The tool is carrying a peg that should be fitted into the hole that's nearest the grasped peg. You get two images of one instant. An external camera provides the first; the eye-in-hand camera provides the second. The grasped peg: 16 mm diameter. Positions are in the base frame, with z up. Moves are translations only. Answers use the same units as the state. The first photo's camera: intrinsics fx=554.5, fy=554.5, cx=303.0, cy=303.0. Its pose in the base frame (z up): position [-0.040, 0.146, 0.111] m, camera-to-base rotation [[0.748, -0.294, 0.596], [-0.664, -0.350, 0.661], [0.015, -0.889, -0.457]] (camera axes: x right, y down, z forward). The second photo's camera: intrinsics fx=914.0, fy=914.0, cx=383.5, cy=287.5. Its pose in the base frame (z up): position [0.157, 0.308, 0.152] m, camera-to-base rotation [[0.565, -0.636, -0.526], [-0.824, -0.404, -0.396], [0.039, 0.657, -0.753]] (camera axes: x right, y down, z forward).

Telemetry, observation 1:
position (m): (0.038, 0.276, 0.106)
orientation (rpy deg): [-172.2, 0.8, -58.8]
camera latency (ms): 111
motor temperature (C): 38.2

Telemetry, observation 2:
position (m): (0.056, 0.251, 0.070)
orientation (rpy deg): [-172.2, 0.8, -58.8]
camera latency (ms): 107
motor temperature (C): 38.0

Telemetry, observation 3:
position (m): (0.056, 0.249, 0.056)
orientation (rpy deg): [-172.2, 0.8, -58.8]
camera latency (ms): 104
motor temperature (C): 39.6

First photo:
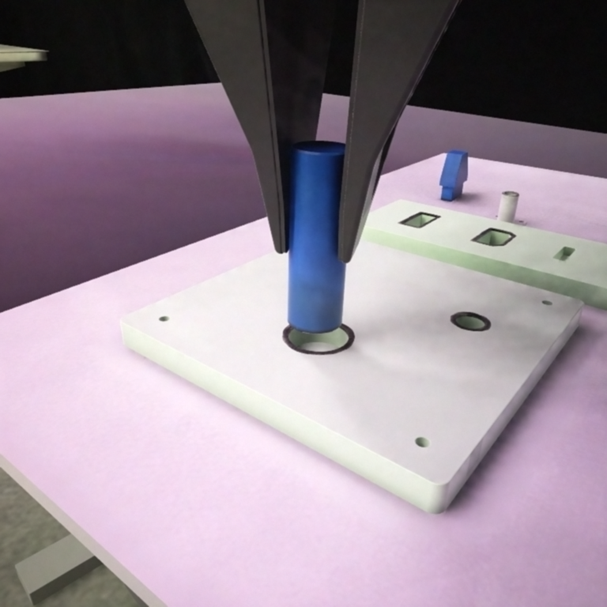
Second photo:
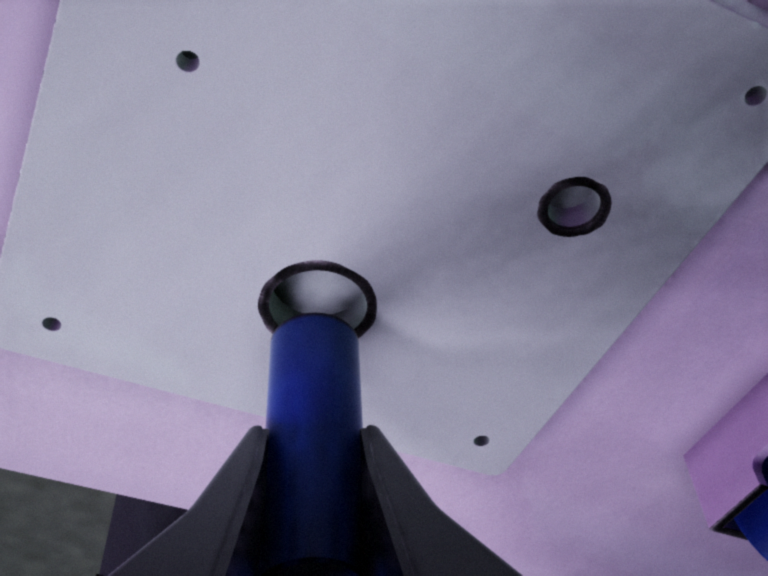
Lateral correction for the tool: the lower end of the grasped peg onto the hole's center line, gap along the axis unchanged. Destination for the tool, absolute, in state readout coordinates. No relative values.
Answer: (0.059, 0.250, 0.056)
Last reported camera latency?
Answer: 104 ms
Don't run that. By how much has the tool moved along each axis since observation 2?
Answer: (0.000, -0.002, -0.014)
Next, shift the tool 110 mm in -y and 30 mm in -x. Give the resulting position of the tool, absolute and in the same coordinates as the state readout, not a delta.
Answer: (0.026, 0.139, 0.056)
